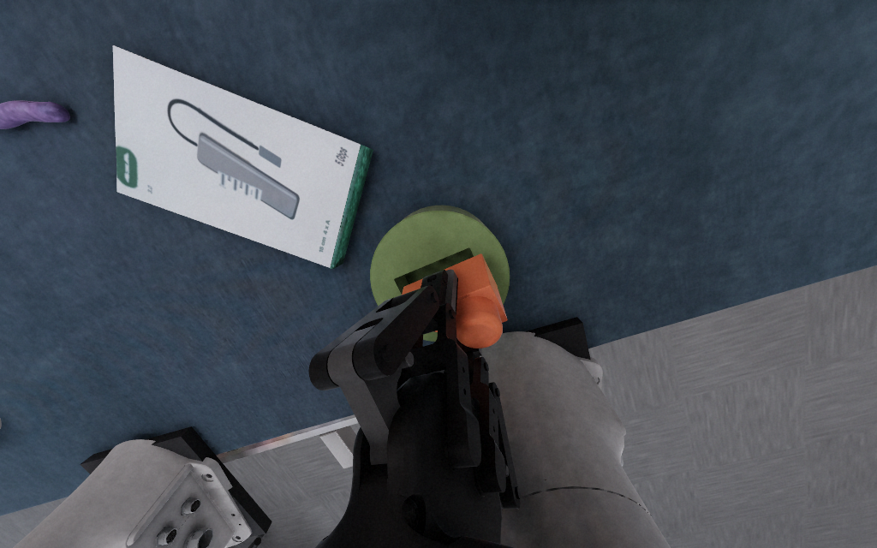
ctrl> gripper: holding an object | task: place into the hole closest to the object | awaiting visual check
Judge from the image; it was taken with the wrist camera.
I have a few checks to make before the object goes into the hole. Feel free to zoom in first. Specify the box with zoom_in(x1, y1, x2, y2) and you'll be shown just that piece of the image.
zoom_in(350, 140, 580, 370)
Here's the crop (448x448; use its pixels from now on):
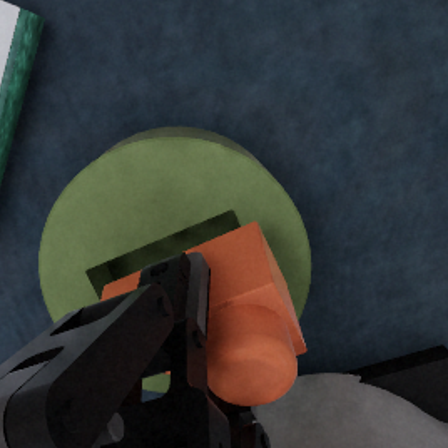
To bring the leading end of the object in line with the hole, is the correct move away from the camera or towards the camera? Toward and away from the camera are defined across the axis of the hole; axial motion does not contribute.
away
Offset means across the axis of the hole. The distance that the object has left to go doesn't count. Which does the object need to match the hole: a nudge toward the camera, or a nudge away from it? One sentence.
It needs a nudge away from the camera.
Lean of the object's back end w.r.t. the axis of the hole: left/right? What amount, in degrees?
right, 2°
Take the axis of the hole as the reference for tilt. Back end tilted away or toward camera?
away
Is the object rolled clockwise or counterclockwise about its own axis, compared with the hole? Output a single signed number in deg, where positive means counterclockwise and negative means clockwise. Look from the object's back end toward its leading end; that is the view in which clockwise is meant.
3
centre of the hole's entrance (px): [173, 276]
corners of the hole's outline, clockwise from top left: [84, 270], [233, 208], [263, 282], [119, 338]
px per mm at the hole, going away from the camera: 2.3
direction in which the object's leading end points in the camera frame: [0.01, -0.55, 0.84]
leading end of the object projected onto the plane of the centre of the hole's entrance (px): [194, 271]
